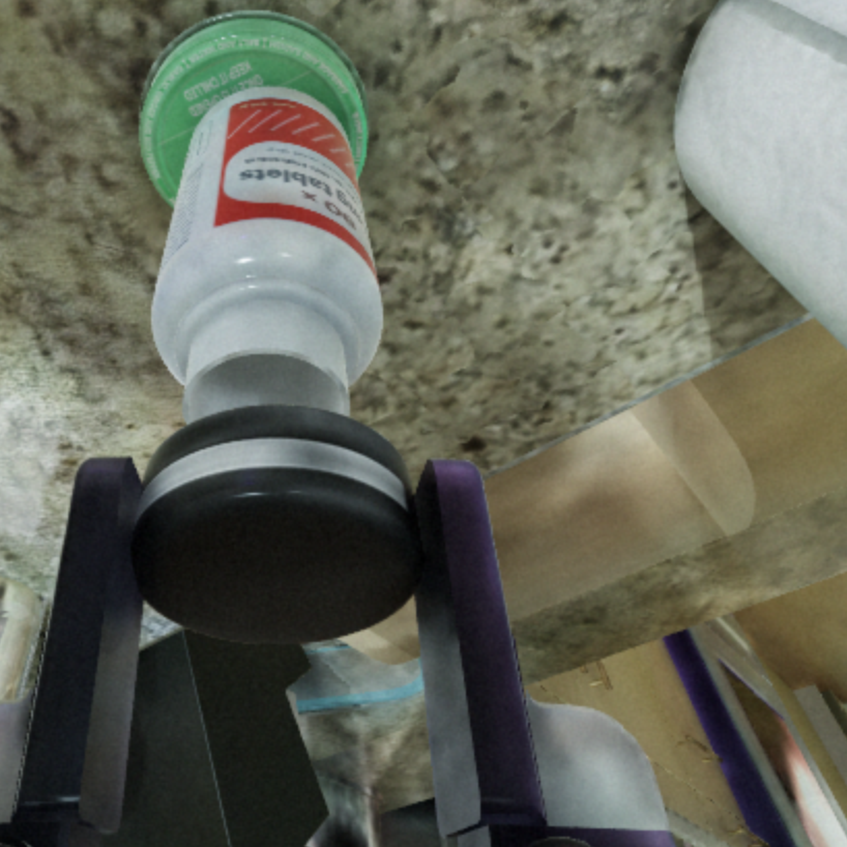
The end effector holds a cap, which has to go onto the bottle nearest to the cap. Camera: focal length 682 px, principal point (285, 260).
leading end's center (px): (277, 489)
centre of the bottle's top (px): (266, 410)
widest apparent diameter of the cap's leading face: 266 px
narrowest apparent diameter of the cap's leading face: 156 px
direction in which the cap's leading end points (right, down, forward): [0.00, -0.61, 0.79]
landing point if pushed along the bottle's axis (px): (276, 373)

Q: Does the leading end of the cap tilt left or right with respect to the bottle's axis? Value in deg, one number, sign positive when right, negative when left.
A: 1

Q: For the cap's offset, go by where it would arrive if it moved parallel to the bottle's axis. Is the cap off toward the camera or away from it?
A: toward

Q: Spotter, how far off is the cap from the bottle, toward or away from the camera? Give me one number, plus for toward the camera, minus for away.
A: +9.9 mm
